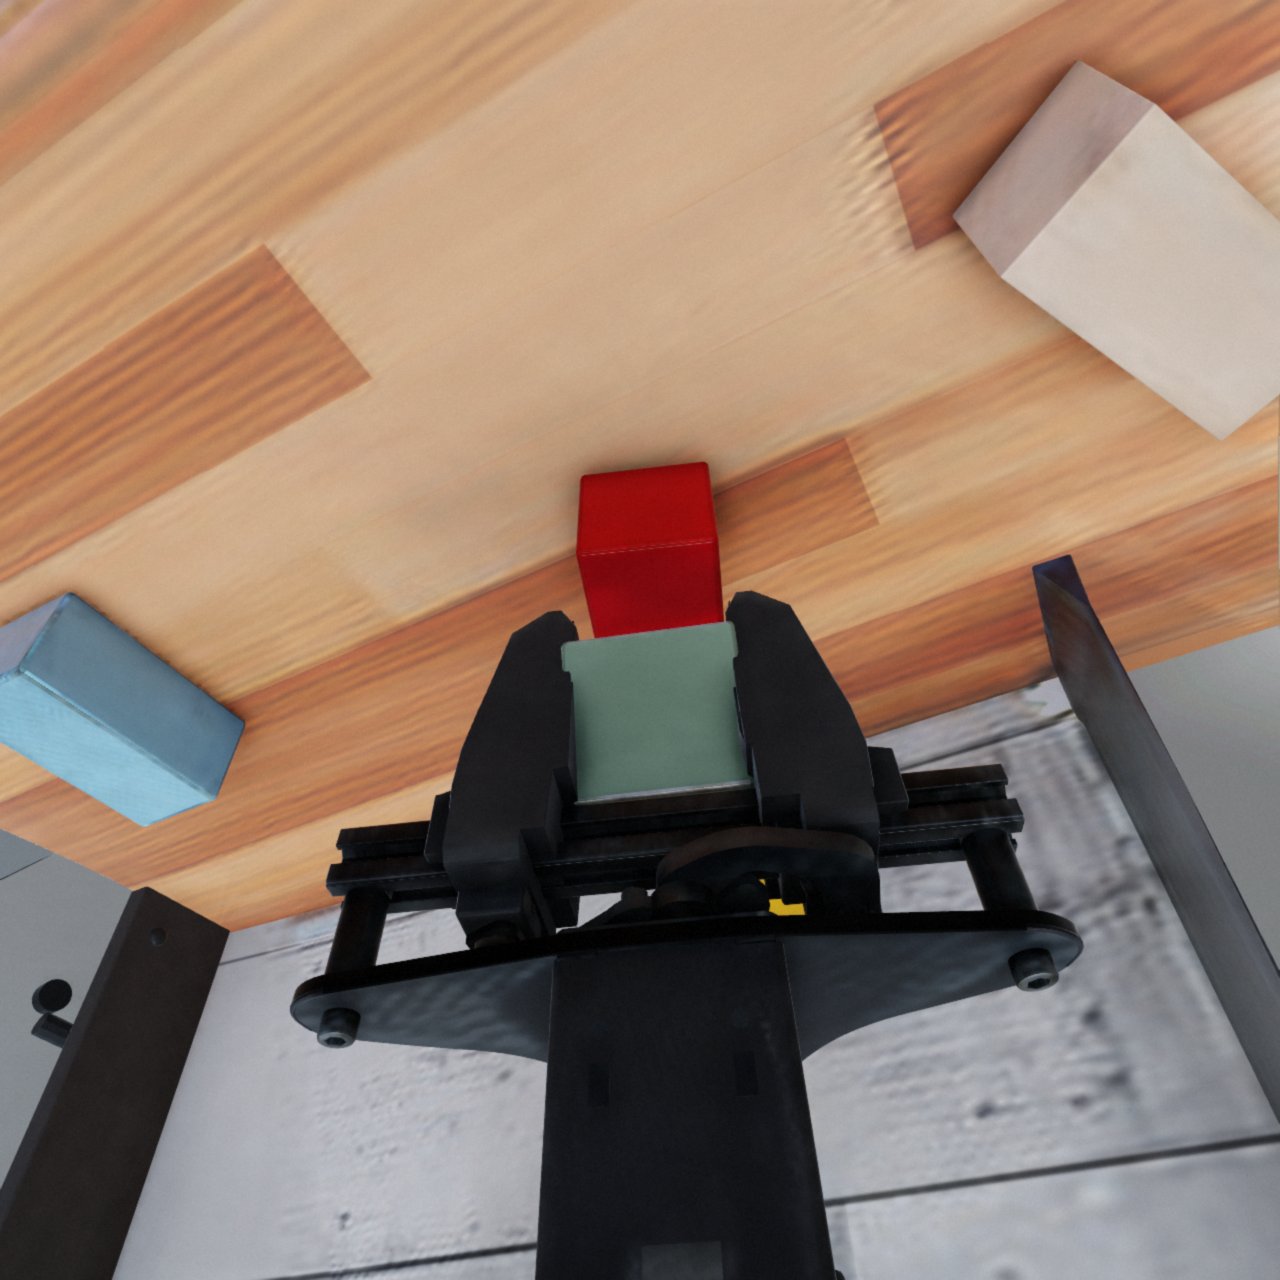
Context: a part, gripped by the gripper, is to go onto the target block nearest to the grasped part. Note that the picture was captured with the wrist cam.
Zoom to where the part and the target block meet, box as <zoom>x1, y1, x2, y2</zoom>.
<zoom>370, 310, 1000, 940</zoom>
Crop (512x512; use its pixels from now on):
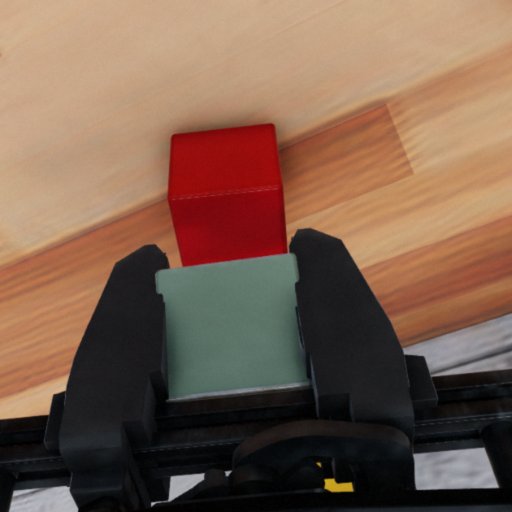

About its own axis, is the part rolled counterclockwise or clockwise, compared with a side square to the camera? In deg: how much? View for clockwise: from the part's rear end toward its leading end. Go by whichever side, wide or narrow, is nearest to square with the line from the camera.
Counterclockwise, 4 deg

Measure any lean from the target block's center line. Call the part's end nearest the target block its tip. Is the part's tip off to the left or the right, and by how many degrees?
The left, 2°

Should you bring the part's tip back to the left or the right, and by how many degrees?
The right, 2°

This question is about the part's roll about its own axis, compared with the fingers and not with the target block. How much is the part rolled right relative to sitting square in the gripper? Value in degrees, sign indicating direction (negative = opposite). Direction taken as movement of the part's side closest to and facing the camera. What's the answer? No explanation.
-1

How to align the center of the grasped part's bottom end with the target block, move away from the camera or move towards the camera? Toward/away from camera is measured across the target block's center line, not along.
Away

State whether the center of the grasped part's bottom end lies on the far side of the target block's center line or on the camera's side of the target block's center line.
Camera's side

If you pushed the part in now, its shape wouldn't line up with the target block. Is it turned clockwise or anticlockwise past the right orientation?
It's turned anticlockwise past it.

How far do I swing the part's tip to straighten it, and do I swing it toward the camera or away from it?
18°, away from the camera

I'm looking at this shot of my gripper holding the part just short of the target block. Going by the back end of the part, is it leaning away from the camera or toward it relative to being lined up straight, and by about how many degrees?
Away from the camera, 18°
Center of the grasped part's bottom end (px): (232, 290)
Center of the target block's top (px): (230, 234)
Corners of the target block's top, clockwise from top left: (166, 198), (283, 185), (289, 267), (184, 278)
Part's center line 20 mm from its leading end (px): (240, 375)
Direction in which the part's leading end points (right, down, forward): [-0.07, -0.88, 0.47]
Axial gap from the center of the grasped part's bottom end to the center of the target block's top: 33 mm
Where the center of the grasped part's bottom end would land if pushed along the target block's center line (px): (228, 198)
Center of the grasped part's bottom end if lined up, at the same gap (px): (235, 326)
